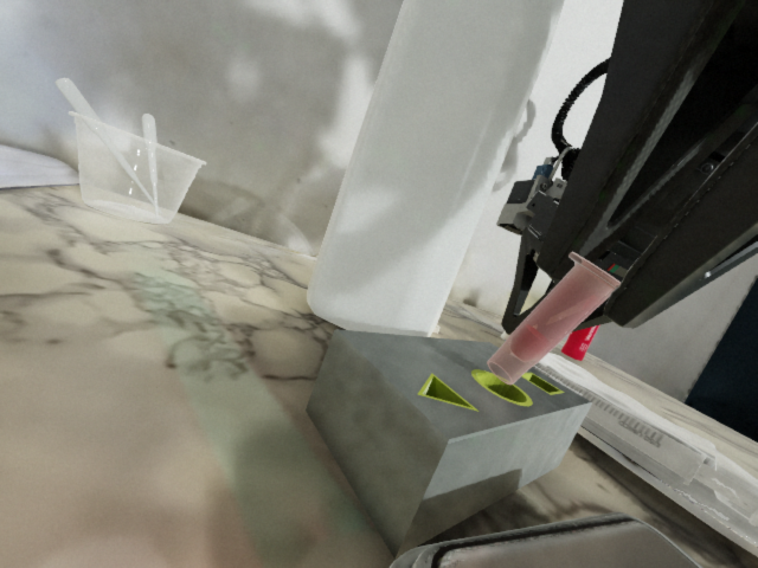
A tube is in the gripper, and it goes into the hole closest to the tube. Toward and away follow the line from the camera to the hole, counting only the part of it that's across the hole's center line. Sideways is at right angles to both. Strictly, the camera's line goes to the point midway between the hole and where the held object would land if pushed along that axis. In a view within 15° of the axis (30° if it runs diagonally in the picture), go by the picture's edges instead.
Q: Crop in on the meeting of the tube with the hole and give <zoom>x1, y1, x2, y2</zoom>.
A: <zoom>430, 260, 640, 470</zoom>
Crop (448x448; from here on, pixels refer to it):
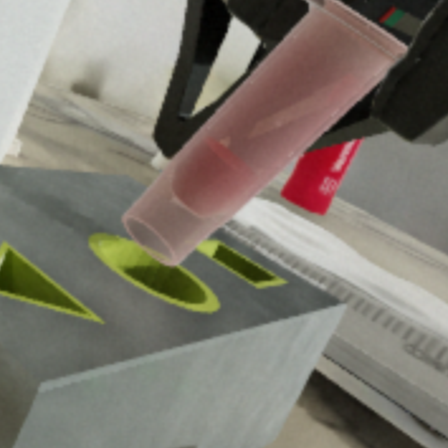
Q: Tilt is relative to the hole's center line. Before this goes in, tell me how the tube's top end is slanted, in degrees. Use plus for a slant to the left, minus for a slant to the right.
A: -16.9°
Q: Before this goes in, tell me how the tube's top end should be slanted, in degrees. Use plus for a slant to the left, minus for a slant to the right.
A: +16.9°
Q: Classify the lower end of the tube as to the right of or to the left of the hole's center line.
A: Left
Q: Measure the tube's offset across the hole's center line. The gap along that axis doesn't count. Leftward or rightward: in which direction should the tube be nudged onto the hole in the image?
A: Rightward
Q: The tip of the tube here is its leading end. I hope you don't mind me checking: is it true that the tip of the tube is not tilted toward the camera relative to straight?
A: Yes
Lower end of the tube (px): (149, 239)
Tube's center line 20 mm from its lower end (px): (273, 115)
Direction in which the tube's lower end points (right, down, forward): [-0.53, 0.77, 0.35]
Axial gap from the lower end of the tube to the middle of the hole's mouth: 2.8 mm
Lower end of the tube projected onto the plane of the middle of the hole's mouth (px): (139, 260)
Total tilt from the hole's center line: 17.5 degrees
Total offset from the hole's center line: 1.9 mm
